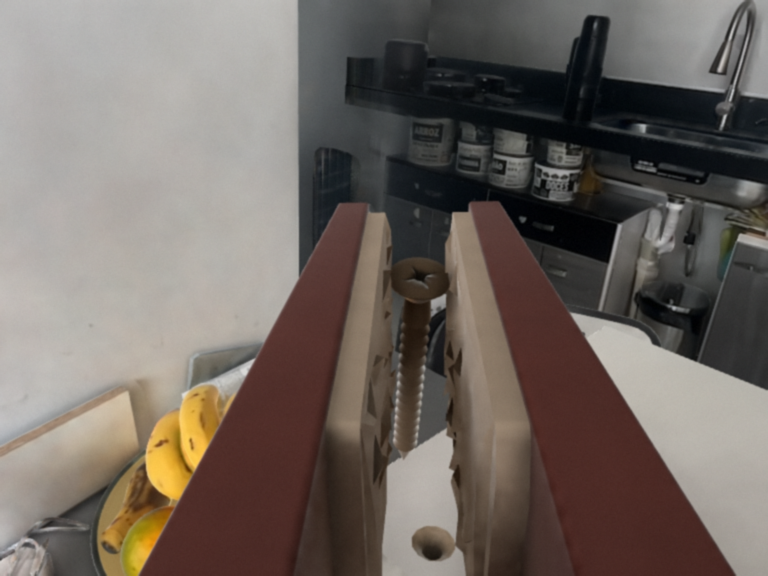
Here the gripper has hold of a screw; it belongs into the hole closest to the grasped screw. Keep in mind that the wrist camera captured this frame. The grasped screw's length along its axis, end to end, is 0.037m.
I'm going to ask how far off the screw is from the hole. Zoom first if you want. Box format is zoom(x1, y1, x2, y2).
zoom(220, 166, 630, 576)
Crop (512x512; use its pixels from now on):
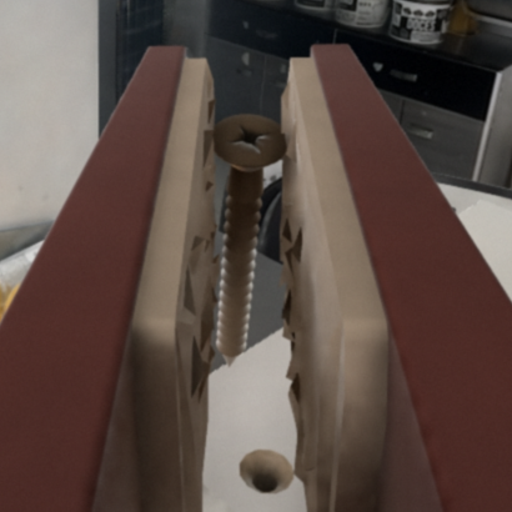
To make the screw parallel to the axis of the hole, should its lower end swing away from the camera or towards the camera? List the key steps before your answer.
If it were straight, the screw would be seen about 49° from end-on
It's seen about 34° from end-on
Its rear end leans 49 - 34 = 15° towards the camera, so its lower end points away from the camera
Answer: towards
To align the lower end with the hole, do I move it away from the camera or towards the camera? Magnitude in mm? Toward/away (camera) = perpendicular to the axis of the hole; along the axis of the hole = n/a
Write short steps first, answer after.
Lower end at (229, 367), hole at (266, 470)
Gap along the axis ≈ 21.6 mm
Pushed straight in, it lands at (217, 492)
Its miss has a component of 28.7 px towards the camera
Scale that way ≈ 5.91 px/mm
Offset = 28.7 / 5.91 = 4.9 mm
Answer: away, 4.9 mm
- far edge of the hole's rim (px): (267, 452)
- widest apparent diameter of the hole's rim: 47 px
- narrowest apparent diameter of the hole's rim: 36 px
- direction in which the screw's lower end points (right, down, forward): [-0.03, 0.76, 0.65]
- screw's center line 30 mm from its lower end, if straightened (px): (249, 146)
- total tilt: 16°
